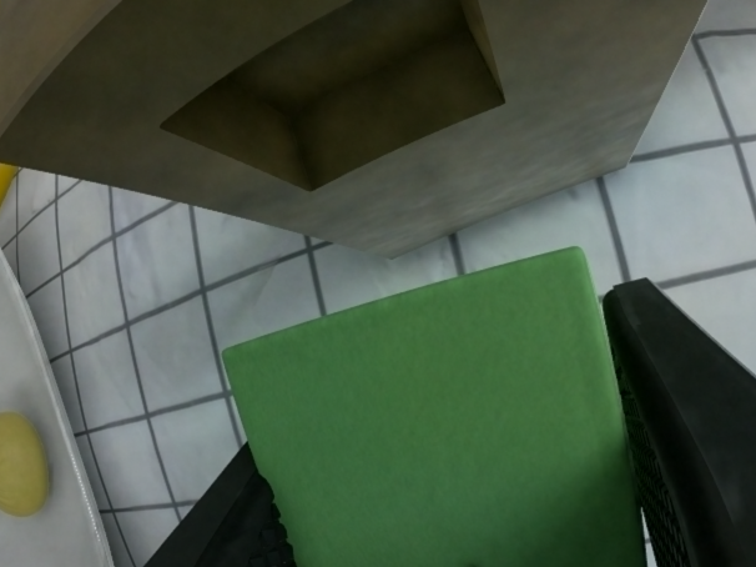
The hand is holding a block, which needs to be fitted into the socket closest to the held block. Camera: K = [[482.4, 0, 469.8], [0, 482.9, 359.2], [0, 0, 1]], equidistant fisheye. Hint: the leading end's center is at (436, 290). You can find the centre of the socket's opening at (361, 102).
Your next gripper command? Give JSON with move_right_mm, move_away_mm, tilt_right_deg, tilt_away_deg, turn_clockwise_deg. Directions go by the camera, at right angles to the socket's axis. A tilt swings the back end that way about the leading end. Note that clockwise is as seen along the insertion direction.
{"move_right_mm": -0.4, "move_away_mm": 0.4, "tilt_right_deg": 6, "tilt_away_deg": -5, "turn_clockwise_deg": 6}
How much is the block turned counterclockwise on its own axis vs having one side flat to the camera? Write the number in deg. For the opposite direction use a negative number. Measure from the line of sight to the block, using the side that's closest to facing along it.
18.7
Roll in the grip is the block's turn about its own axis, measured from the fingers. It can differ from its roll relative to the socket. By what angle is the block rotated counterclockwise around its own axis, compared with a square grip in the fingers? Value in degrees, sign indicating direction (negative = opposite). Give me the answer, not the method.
2.7
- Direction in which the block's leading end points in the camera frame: [-0.25, -0.96, -0.12]
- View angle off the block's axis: 87.9°
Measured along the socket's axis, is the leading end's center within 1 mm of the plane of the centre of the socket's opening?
No
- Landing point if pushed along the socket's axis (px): (364, 99)
